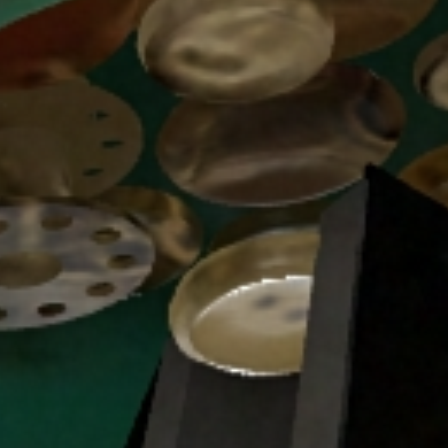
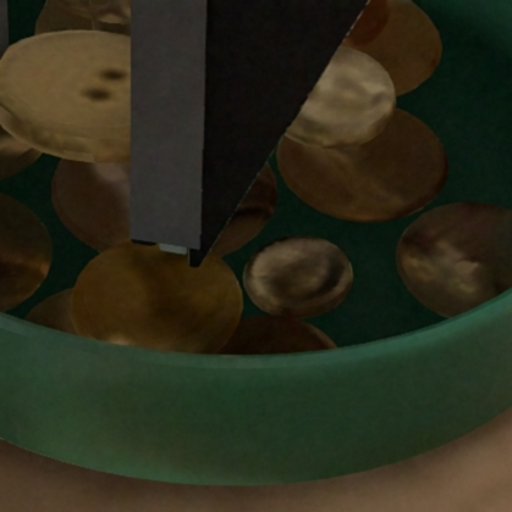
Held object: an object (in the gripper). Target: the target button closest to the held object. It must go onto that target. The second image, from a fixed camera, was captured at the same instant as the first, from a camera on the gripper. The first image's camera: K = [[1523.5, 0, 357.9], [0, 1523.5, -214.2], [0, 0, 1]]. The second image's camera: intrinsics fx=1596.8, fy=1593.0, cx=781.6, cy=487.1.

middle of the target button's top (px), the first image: [284, 147]
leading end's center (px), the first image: [282, 282]
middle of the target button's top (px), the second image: [165, 180]
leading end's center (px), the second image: [98, 113]
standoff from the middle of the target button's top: 9.9 mm
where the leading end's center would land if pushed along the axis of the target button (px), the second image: [107, 185]
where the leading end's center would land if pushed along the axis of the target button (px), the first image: [267, 181]
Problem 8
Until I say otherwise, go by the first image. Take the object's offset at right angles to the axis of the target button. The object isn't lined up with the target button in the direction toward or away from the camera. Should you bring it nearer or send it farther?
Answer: Nearer
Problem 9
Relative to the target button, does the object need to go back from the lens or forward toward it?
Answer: Forward toward the lens, 5.5 mm.
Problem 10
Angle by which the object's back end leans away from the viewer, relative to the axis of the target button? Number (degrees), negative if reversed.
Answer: -4
